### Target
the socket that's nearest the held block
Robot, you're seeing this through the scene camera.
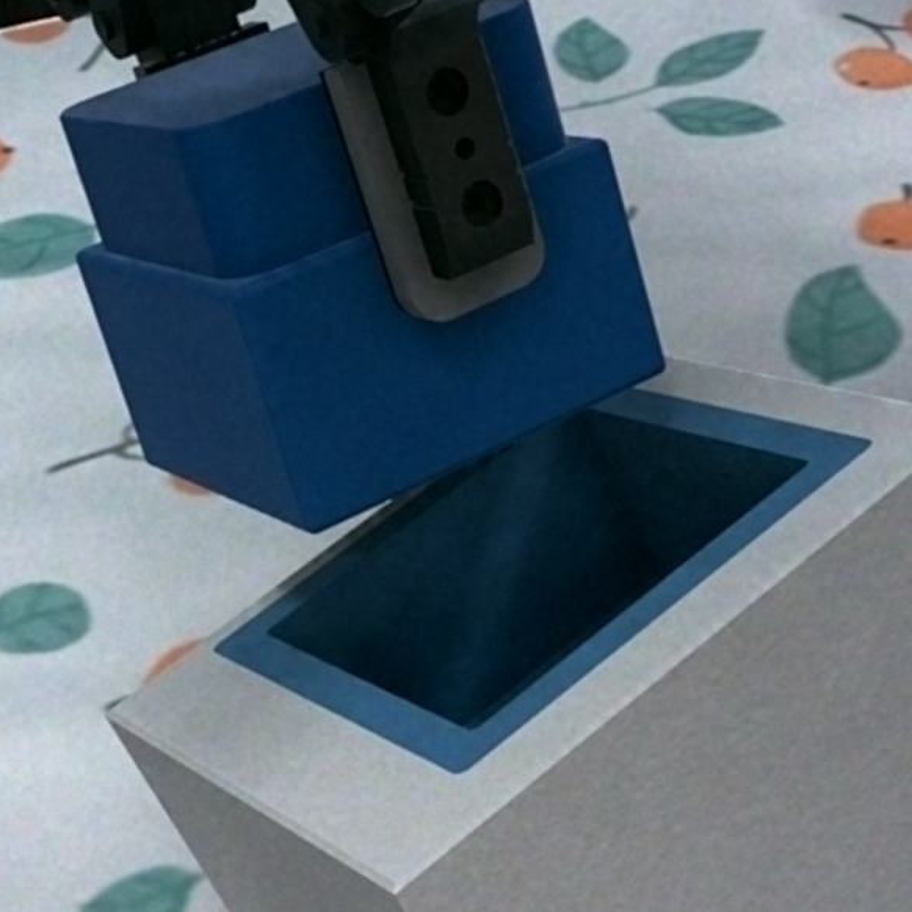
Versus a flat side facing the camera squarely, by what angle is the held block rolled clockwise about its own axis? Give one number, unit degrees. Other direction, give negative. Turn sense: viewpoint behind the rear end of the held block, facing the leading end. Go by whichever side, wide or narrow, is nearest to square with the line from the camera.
-23
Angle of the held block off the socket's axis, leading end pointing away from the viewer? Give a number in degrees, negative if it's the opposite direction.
-4
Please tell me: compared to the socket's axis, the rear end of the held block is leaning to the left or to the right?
Right
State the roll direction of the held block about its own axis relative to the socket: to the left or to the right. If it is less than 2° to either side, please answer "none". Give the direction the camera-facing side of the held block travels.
none
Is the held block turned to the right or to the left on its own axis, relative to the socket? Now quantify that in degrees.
1° left
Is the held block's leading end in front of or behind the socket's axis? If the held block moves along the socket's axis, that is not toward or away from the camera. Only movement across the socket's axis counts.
Behind
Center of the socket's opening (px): (525, 551)
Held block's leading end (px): (398, 421)
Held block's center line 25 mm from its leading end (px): (352, 271)
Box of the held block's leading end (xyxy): [145, 324, 671, 539]
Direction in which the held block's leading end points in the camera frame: [0.27, 0.90, 0.35]
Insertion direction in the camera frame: [0.42, 0.80, 0.43]
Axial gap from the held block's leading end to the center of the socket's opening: 16.0 mm
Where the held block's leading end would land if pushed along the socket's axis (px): (442, 504)
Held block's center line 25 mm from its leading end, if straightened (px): (326, 286)
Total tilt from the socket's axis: 11°
